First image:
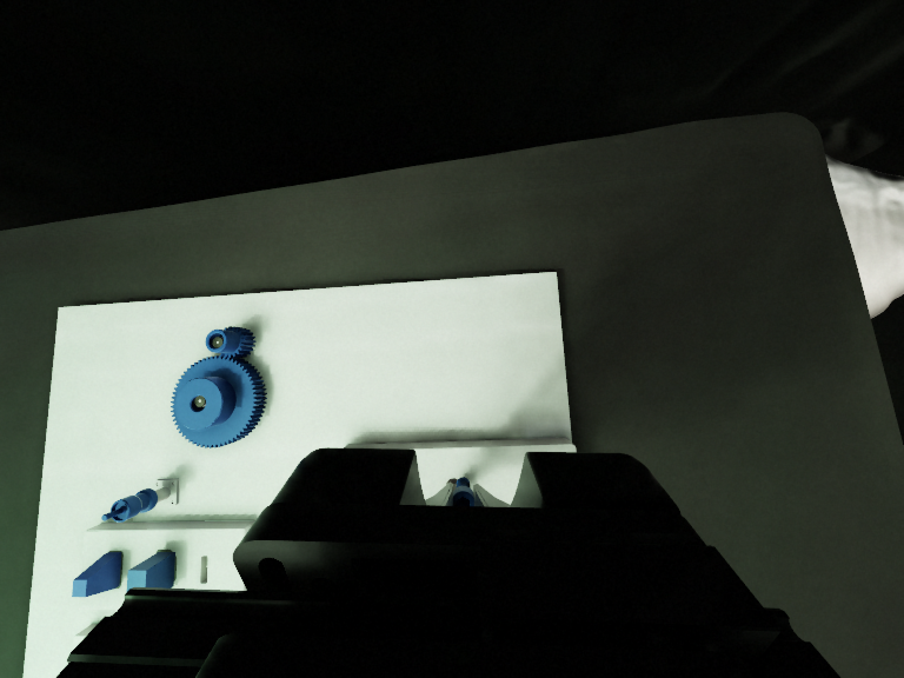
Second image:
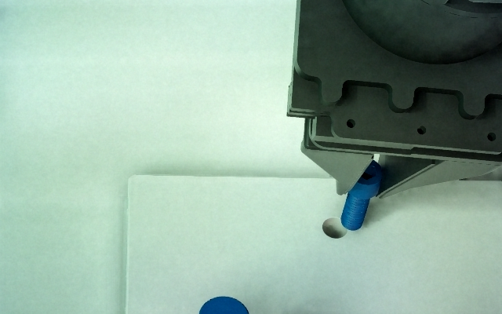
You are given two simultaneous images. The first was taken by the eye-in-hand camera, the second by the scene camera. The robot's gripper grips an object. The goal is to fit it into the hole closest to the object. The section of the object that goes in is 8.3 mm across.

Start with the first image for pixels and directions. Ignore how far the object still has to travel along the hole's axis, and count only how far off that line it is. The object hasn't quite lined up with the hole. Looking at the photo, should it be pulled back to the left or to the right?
It should be pulled back to the left.
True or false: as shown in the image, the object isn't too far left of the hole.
True
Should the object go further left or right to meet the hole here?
left
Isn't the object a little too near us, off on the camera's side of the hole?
Yes
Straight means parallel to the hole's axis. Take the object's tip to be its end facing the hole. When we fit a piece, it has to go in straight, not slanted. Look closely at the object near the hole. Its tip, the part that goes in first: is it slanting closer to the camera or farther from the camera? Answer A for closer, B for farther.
B
